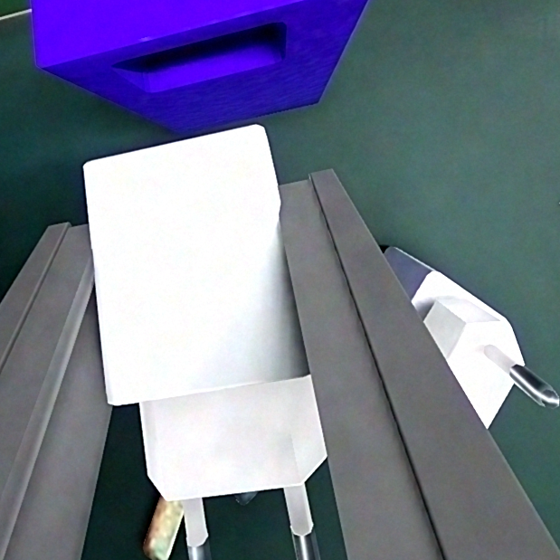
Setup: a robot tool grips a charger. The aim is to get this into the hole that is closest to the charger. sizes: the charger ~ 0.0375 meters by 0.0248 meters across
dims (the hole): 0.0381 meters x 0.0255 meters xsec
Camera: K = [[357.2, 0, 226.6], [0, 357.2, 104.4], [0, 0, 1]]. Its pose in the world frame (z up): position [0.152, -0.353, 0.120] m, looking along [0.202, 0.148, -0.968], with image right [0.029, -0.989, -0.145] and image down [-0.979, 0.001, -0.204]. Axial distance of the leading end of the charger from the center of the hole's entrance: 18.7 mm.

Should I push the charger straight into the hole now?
Not yet. Move the charger 8.8 mm to the right and 1.8 mm toward the viewer. Then slide it straight in.

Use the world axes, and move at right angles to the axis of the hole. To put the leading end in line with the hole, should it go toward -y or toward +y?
-y

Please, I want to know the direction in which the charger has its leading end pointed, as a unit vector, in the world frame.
[0.97, 0.23, -0.01]

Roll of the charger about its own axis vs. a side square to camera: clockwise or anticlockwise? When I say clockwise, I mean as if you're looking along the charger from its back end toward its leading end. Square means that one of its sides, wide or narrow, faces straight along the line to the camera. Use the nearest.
anticlockwise

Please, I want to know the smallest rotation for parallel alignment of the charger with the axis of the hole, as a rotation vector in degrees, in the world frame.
[0, 0, 0]

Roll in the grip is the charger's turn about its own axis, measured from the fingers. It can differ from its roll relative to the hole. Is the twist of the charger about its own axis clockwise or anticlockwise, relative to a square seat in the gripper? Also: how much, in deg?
0°

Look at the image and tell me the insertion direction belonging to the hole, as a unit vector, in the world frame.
[0.97, 0.23, 0.00]
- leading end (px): [184, 148]
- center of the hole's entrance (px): [206, 62]
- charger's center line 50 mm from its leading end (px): [226, 401]
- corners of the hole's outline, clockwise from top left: [105, 65], [286, 19], [285, 61], [149, 94]
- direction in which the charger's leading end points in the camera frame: [-0.19, -0.95, 0.24]
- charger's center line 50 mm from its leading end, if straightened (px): [228, 400]
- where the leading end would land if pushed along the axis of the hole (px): [170, 72]
